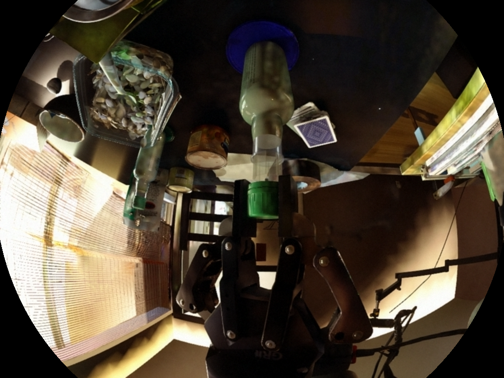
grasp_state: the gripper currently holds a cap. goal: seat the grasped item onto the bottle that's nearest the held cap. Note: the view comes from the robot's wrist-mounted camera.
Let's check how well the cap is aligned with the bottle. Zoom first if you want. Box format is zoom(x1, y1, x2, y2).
zoom(210, 120, 310, 220)
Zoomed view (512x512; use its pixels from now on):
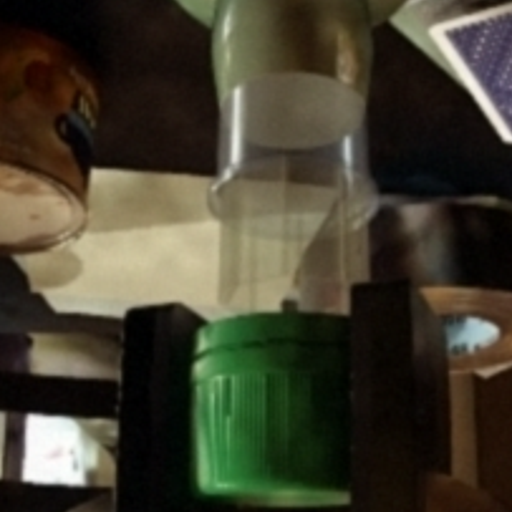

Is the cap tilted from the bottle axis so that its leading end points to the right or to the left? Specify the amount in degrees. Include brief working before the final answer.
Leading end at [289, 337]
20 mm back along its center line: [290, 491]
If it were straight, that would be at [287, 490]
The difference has a component of 2.8 px to the right
At about 7.98 px/mm, that's 2.8 / 7.98 = 0.4 mm
Its rear end leans asin(0.4 / 20) = 1° that way, so its leading end points to the left
Answer: 1° left

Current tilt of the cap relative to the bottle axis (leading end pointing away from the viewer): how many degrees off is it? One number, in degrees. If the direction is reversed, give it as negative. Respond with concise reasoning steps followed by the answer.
If it were straight, the cap would be seen about 72° from end-on
It's seen about 75° from end-on
Its rear end leans 75 - 72 = 3° away from the viewer, so its leading end points toward the viewer
Answer: -3

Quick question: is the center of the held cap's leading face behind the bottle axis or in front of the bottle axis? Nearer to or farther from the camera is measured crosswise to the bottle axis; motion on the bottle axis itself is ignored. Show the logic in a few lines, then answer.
Leading end at [289, 337], bottle at [293, 301]
Gap along the axis ≈ 6.1 mm
Pushed straight on, it lands at [289, 293]
Its miss has a component of 8.0 px toward the viewer
Scale that way ≈ 2.66 px/mm
Offset = 8.0 / 2.66 = 3.0 mm
Answer: in front
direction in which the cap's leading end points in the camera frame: [0.01, -0.97, 0.24]
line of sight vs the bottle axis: 69°
